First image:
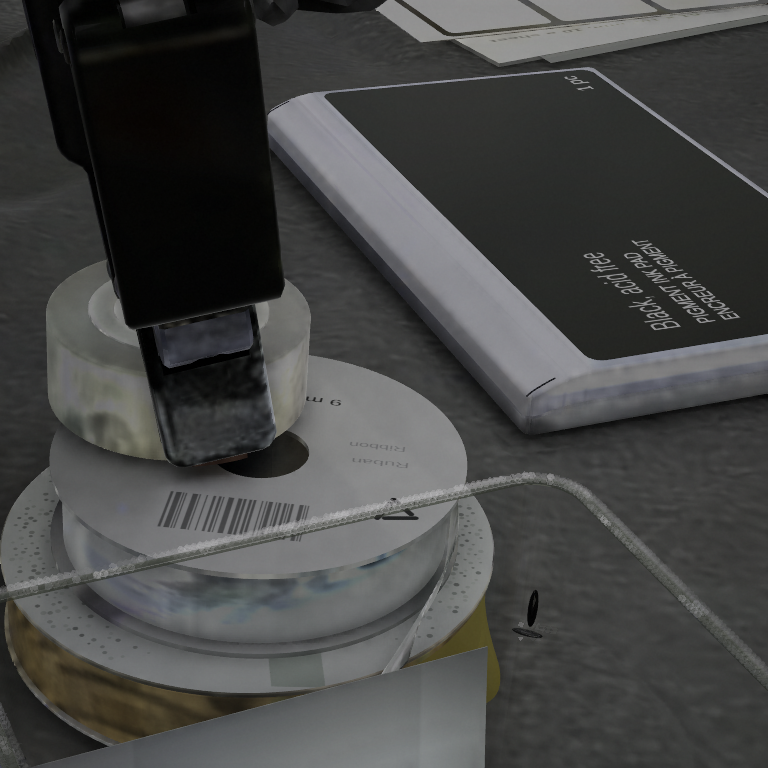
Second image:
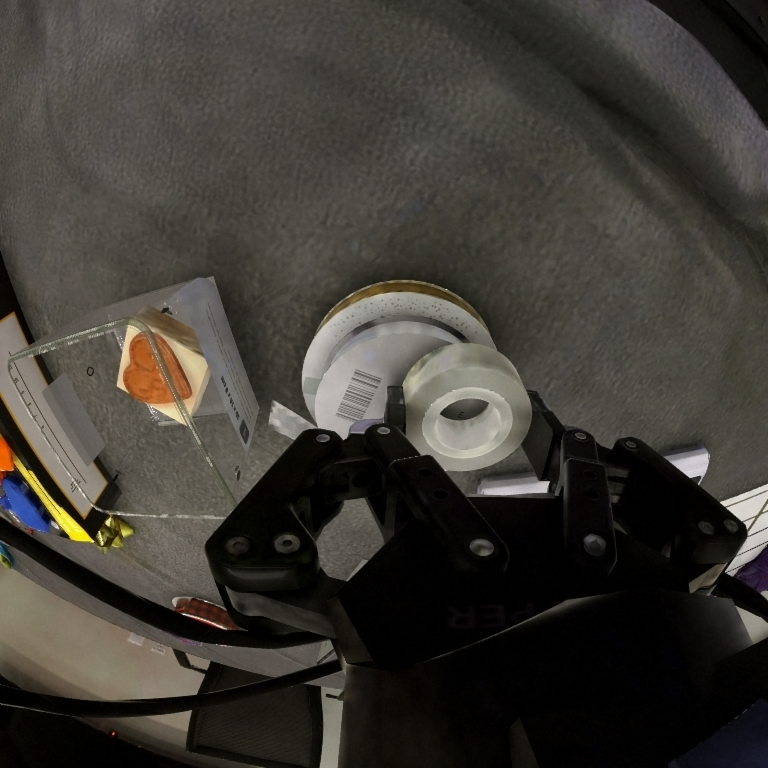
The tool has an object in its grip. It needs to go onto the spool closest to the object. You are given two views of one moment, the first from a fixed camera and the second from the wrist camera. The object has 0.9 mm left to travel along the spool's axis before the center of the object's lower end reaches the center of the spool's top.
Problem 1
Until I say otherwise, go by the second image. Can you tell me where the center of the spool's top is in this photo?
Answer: (405, 416)
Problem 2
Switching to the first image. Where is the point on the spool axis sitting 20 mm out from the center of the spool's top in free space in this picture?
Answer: (263, 363)
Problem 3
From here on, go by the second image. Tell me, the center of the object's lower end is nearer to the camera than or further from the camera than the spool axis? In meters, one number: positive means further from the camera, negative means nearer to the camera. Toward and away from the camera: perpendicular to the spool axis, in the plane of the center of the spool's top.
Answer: -0.0076
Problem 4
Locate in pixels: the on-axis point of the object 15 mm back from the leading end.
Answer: (463, 418)
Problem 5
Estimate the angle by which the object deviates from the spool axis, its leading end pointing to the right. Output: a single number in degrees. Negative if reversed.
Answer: 1
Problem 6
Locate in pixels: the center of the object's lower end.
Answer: (459, 396)
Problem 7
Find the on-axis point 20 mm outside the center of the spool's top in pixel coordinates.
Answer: (406, 446)
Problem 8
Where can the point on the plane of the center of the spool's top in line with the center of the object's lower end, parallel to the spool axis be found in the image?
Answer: (459, 395)
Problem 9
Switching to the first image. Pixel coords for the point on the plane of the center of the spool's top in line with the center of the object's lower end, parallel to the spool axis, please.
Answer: (179, 397)
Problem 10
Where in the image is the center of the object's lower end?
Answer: (179, 394)
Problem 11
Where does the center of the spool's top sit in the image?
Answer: (260, 450)
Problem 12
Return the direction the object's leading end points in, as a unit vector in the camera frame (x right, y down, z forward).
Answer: [-0.07, 0.86, 0.50]
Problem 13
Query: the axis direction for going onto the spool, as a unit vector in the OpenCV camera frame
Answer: [-0.06, 0.86, 0.50]
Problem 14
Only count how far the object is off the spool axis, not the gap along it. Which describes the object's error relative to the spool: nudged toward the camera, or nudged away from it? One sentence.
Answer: It's nudged away from the camera.
